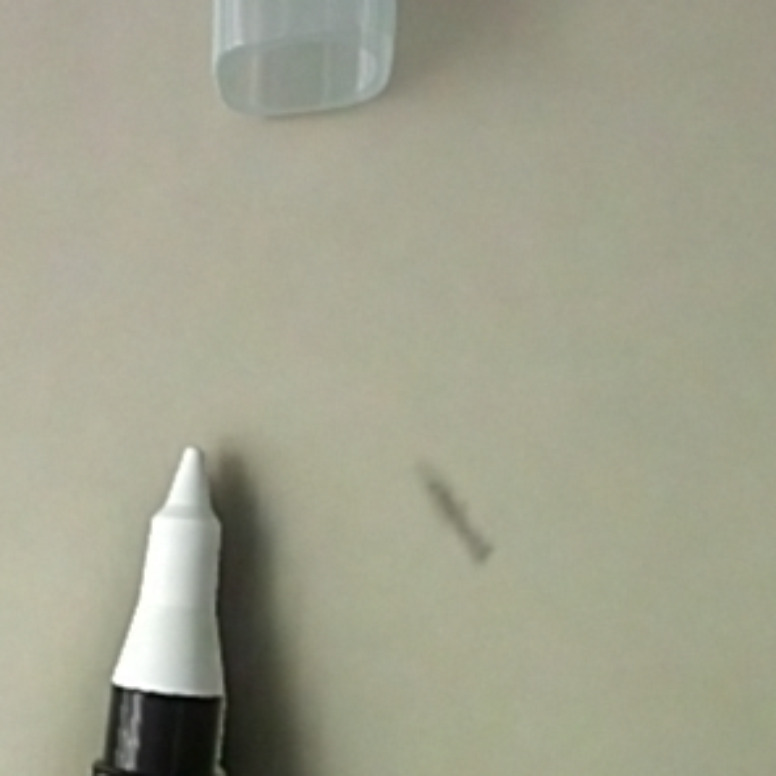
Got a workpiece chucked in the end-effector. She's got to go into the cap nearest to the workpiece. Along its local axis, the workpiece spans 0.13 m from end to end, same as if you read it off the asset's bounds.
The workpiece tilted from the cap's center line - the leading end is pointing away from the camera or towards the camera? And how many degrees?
away, 5 degrees
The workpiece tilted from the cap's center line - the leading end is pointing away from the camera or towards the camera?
away
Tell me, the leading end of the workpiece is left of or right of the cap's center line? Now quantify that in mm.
left, 6.4 mm
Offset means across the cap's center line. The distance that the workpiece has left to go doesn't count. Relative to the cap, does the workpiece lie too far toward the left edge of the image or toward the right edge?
It lies too far toward the left edge.
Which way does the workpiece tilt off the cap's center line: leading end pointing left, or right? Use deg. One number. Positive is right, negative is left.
6
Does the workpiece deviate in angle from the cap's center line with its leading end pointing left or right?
right
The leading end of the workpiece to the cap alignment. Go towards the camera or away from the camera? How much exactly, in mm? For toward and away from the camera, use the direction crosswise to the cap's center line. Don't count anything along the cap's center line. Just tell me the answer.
towards, 3.9 mm
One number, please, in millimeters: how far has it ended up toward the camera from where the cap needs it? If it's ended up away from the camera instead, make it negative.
-3.9 mm
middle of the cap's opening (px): [302, 77]
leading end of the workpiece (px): [195, 444]
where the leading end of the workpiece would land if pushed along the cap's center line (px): [199, 114]
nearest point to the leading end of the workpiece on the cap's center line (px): [290, 437]
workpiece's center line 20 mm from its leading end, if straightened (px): [192, 720]
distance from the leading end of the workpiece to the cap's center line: 7.5 mm
